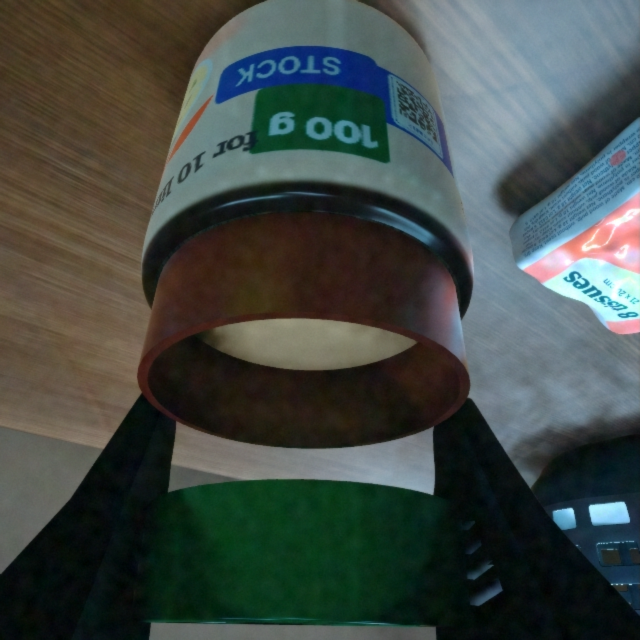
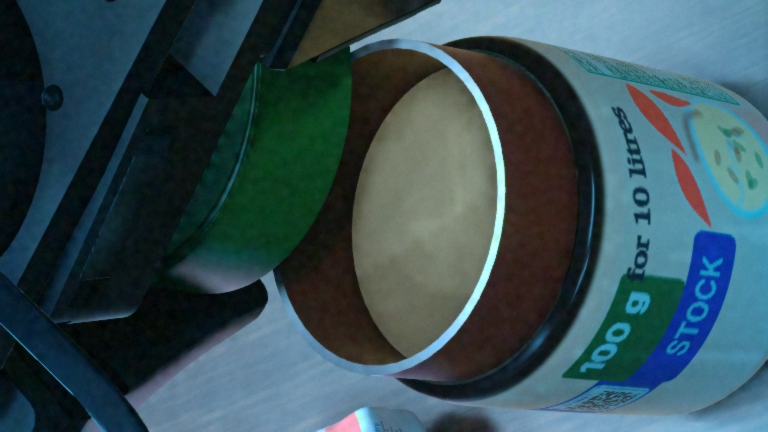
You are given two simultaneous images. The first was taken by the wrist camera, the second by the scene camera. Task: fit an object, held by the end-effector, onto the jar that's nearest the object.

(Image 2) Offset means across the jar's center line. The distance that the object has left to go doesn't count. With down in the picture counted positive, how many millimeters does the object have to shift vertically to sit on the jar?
13.2 mm
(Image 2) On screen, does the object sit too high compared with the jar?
Yes
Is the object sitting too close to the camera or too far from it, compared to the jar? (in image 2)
Too far
